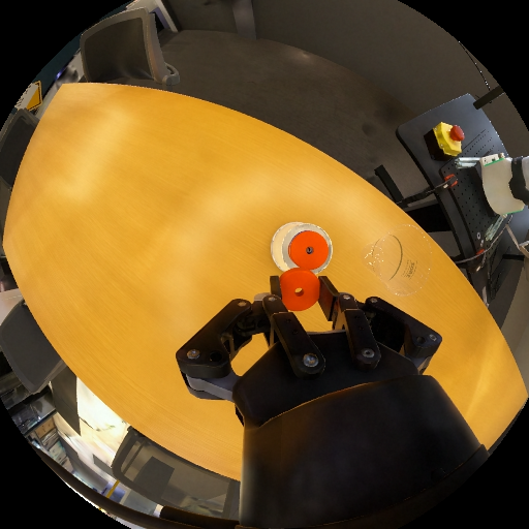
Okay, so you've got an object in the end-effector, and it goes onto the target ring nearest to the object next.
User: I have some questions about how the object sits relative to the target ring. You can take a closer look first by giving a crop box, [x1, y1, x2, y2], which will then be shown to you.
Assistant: [220, 220, 380, 380]
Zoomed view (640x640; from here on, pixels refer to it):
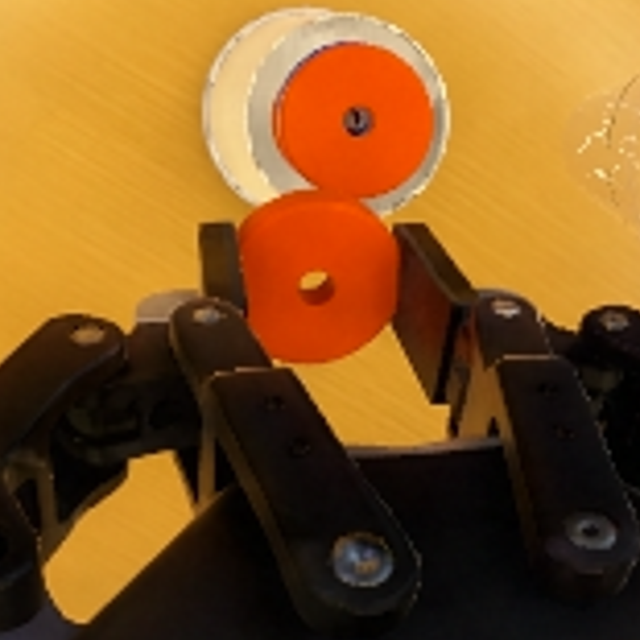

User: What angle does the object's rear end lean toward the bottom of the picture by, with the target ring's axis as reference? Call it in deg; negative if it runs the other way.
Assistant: 13.1

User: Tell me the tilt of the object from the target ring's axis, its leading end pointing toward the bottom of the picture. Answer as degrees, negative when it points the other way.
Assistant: -13.1

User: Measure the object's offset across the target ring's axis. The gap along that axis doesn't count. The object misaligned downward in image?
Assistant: Yes

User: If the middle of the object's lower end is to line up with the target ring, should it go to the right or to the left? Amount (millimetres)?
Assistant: right, 13.6 mm

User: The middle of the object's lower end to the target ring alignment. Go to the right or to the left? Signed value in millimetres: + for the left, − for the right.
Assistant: -13.6

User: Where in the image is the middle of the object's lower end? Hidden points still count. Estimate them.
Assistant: (308, 269)

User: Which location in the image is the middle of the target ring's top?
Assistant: (359, 121)

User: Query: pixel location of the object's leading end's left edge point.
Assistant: (221, 271)

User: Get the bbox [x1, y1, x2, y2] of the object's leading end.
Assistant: [221, 186, 392, 345]

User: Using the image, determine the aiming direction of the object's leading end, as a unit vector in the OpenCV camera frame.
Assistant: [-0.02, -0.31, 0.95]

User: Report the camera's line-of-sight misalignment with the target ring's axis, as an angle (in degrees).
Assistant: 9.3°

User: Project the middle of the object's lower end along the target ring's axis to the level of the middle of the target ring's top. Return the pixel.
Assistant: (300, 252)
